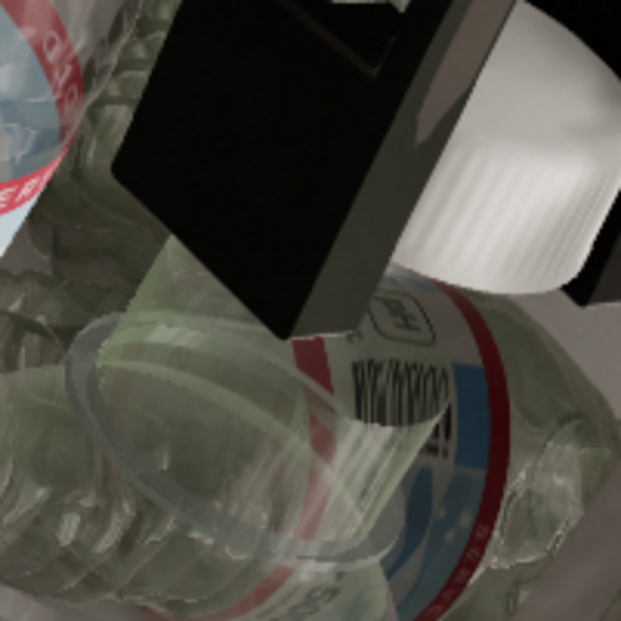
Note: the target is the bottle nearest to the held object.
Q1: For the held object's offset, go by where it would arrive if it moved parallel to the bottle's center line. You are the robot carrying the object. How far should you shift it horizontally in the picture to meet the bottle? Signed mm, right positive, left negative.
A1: -1.2 mm
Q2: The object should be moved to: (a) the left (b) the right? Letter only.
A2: a
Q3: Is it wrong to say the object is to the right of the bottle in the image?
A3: No
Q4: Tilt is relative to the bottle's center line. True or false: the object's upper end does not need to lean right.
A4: false
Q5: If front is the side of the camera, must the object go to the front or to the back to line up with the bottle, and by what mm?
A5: To the front, 3.6 mm.
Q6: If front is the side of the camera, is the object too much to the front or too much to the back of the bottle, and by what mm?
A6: Too much to the back, 3.6 mm.
